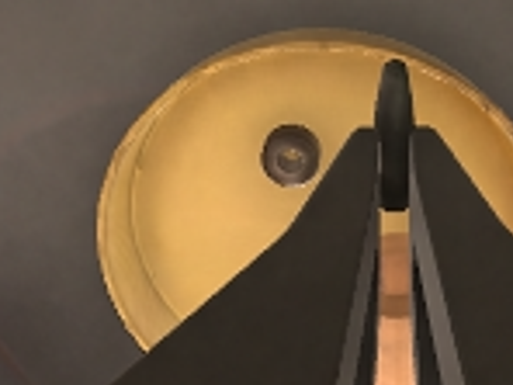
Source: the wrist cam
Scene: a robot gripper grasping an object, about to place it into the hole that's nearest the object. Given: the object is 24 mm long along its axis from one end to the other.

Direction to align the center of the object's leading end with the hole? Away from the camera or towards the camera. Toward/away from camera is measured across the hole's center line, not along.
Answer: away
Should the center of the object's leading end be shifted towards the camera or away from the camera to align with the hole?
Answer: away
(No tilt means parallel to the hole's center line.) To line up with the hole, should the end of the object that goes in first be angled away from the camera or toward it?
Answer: toward
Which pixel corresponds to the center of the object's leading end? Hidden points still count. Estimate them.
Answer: (394, 201)
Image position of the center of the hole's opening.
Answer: (396, 273)
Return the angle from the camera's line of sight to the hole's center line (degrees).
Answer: 43 degrees
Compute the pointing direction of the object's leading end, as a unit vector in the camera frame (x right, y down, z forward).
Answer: [0.02, 0.80, 0.60]
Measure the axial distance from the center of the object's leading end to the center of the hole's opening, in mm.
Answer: 18.8 mm
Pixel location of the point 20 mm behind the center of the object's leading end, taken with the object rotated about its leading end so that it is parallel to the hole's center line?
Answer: (392, 81)
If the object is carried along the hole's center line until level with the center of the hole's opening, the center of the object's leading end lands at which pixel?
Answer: (395, 292)
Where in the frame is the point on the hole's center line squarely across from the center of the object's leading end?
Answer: (396, 182)
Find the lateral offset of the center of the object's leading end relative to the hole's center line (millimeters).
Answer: 3.9 mm
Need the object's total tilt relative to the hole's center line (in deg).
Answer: 5 degrees
